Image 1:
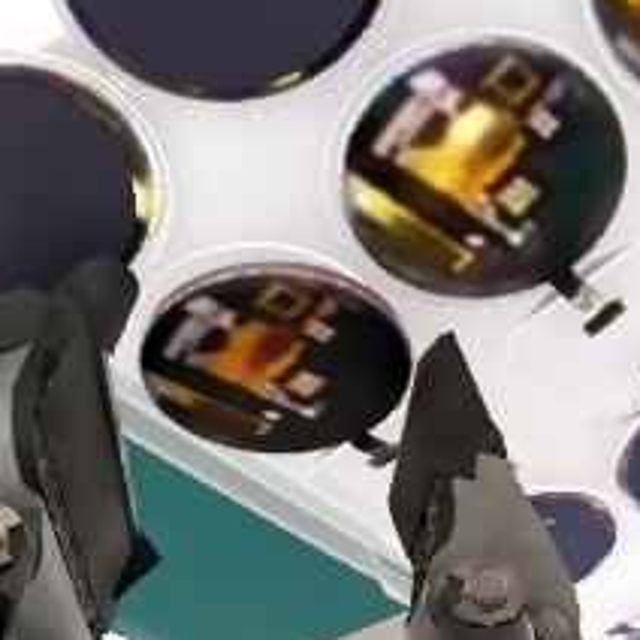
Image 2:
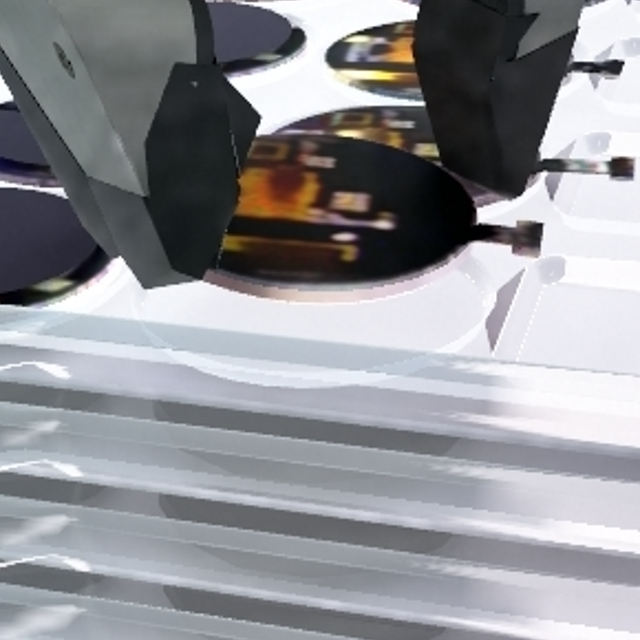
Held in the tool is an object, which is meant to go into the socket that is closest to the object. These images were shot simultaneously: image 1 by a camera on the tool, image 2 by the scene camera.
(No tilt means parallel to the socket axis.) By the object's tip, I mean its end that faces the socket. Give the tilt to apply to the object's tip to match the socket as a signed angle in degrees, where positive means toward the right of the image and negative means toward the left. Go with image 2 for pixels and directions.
+3°
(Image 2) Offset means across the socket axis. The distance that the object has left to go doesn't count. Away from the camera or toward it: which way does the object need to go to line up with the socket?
toward
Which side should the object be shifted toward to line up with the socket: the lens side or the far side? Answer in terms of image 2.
the lens side
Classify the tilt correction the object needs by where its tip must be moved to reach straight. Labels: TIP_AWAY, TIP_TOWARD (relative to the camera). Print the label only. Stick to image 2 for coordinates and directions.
TIP_TOWARD
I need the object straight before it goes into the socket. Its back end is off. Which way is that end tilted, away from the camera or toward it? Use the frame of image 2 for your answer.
Toward the camera.
